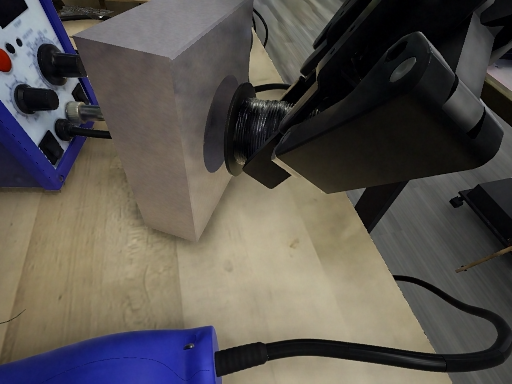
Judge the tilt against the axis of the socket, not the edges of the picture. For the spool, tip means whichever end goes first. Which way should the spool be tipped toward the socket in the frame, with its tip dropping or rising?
rising

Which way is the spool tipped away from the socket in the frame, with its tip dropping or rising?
dropping

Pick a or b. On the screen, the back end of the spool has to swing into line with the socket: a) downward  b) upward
a

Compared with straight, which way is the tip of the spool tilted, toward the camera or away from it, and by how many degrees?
Away from the camera, 4°
